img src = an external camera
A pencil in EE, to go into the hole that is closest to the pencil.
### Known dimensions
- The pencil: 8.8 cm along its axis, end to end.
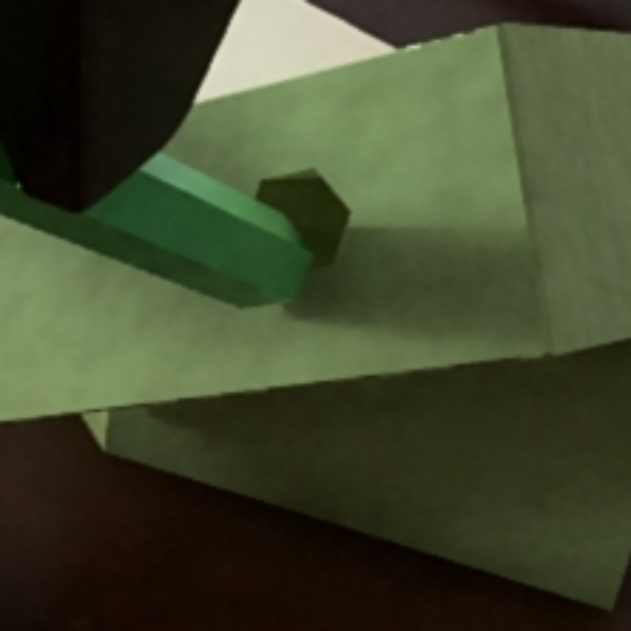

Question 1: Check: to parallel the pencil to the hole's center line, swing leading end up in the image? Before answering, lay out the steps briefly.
Leading end at [264, 263]
20 mm back along its center line: [154, 213]
If it were straight, that would be at [128, 278]
The difference has a component of 61.7 px up in the image
At about 14.33 px/mm, that's 61.7 / 14.33 = 4.3 mm
Its back end leans asin(4.3 / 20) = 12° that way, so its leading end points down in the image
Answer: Yes

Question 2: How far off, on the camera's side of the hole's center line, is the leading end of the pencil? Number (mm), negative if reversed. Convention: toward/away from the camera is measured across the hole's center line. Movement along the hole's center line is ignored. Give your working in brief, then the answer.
Leading end at [264, 263], hole at [296, 222]
Gap along the axis ≈ 2.4 mm
Pushed straight in, it lands at [278, 261]
Its miss has a component of 20.4 px away from the camera
Scale that way ≈ 12.51 px/mm
Offset = 20.4 / 12.51 = 1.6 mm
Answer: -1.6

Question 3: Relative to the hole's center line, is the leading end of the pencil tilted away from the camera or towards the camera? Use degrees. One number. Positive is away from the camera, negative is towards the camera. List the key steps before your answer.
Leading end at [264, 263]
20 mm back along its center line: [154, 213]
If it were straight, that would be at [128, 278]
The difference has a component of 26.6 px towards the camera
At about 13.11 px/mm, that's 26.6 / 13.11 = 2.0 mm
Its back end leans asin(2.0 / 20) = 6° that way, so its leading end points away from the camera
Answer: +6
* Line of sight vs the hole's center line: 26°
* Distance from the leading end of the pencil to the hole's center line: 3.3 mm
